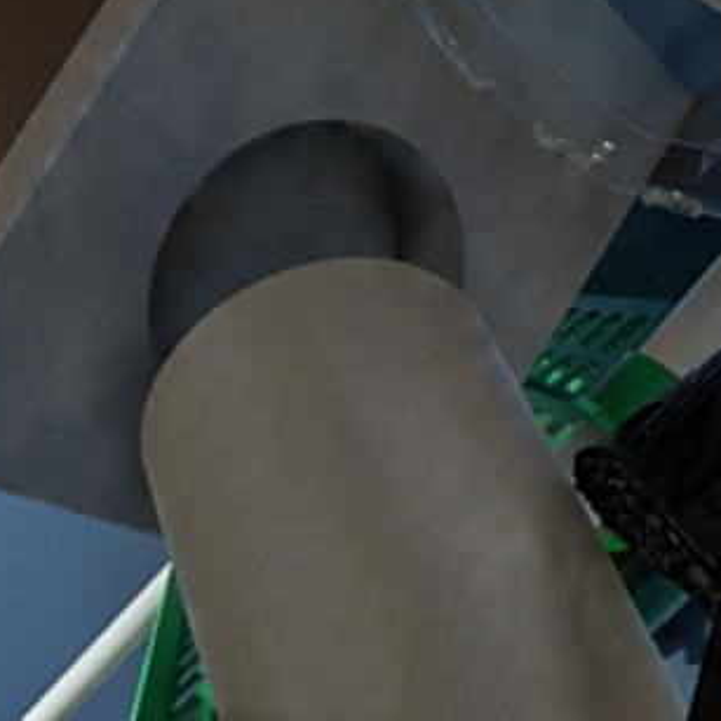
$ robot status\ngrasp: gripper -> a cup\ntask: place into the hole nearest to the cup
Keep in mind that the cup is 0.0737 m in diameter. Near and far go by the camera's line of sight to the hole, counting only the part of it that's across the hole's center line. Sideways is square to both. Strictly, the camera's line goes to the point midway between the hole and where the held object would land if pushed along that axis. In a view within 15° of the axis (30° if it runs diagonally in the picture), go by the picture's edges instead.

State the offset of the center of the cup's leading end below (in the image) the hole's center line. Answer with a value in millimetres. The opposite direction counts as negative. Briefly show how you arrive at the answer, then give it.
Leading end at (328, 415), hole at (322, 291)
Gap along the axis ≈ 19.3 mm
Pushed straight in, it lands at (292, 374)
Its miss has a component of 80.7 px toward the bottom of the picture
Scale that way ≈ 4.5 px/mm
Offset = 80.7 / 4.5 = 17.9 mm
=> 17.9

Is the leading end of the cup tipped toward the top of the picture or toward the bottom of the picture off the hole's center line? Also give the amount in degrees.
14° up
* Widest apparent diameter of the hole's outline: 350 px
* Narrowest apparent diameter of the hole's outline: 295 px
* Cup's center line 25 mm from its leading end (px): (368, 510)
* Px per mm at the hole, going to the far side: 3.8
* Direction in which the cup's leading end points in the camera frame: [-0.30, -0.43, 0.85]
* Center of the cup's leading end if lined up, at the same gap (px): (362, 323)
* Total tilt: 14°
